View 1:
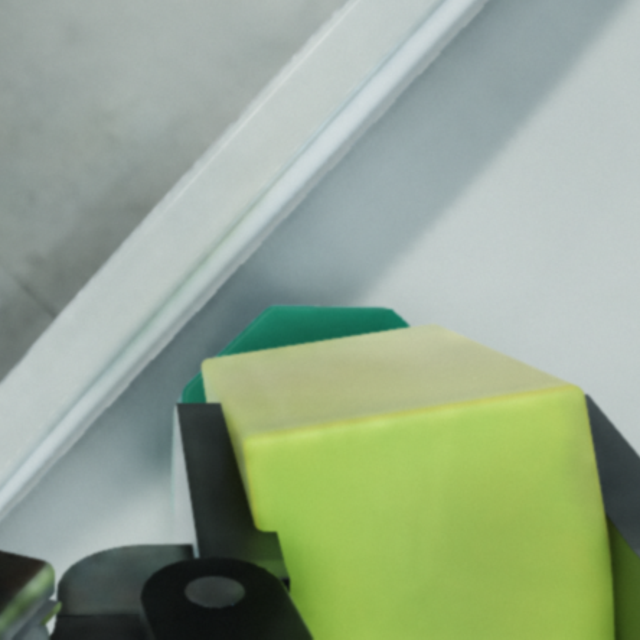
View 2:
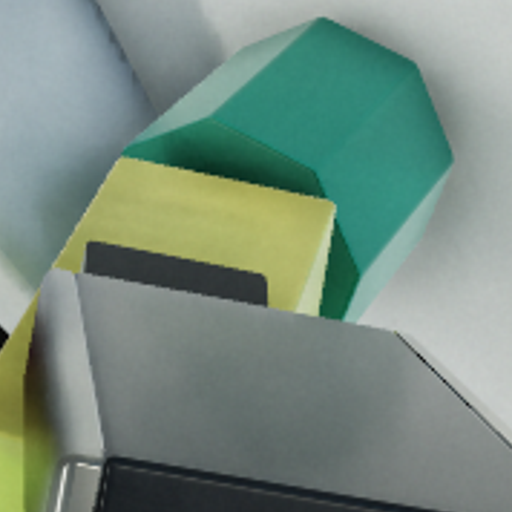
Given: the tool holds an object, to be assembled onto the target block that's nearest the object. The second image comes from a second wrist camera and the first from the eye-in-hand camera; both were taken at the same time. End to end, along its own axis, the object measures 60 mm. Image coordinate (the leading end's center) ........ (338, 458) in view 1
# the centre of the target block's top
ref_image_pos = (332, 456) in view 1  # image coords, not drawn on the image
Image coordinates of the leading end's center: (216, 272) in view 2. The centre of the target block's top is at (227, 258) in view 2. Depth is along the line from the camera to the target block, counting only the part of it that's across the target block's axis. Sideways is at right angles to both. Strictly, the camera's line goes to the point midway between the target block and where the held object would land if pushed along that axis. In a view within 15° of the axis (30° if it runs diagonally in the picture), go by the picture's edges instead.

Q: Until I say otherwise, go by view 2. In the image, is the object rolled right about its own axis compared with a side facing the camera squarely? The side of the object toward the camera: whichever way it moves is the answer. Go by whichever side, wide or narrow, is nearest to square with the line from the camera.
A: No

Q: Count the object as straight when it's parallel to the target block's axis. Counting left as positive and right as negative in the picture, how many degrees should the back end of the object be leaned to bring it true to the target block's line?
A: 10°

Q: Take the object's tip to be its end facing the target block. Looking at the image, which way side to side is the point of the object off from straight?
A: Left

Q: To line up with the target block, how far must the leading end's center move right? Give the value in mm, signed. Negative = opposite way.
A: -0.3
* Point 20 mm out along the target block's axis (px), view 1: (354, 451)
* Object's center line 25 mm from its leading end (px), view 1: (372, 499)
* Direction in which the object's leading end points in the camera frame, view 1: [0.00, 0.06, 1.00]
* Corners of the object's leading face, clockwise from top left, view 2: (119, 152), (338, 199), (306, 386), (104, 340)
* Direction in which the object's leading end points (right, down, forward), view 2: [0.24, -0.57, 0.78]
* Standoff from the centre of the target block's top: 4.4 mm
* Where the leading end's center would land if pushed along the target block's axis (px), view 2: (229, 258)
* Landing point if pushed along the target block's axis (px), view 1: (333, 459)
